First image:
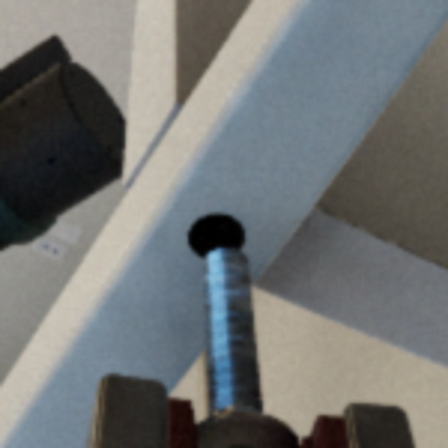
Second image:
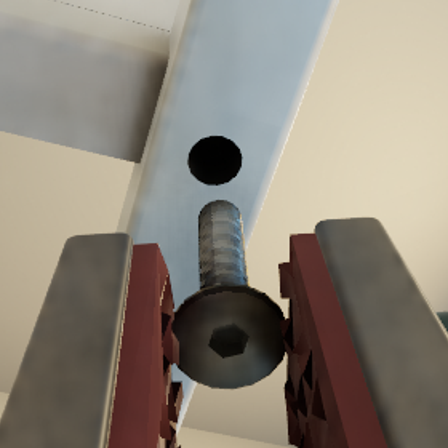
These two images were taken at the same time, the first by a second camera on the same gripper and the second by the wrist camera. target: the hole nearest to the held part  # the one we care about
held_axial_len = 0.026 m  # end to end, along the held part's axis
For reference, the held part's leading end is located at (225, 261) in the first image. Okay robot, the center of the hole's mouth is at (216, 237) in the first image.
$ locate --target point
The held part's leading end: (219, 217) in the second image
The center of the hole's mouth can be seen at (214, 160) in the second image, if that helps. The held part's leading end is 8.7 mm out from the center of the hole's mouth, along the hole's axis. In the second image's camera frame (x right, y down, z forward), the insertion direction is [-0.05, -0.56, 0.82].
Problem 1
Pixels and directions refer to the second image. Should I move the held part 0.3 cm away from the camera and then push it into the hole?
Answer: No. That move goes the wrong way. Swing the held part's back end 6 degrees away from the camera, pivoting on its leading end. Move the held part 0.3 cm toward the camera. Then push it straight in.
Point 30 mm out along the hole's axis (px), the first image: (231, 422)
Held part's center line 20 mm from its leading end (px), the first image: (235, 407)
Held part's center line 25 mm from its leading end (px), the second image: (228, 336)
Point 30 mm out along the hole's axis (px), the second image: (230, 310)
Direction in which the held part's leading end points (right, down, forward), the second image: [-0.03, -0.48, 0.88]
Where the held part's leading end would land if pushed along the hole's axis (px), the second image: (216, 181)
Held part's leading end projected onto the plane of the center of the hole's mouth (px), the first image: (221, 217)
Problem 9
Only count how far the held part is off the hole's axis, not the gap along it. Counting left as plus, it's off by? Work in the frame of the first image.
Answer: -1 mm
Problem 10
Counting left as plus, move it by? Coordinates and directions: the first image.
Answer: 1 mm
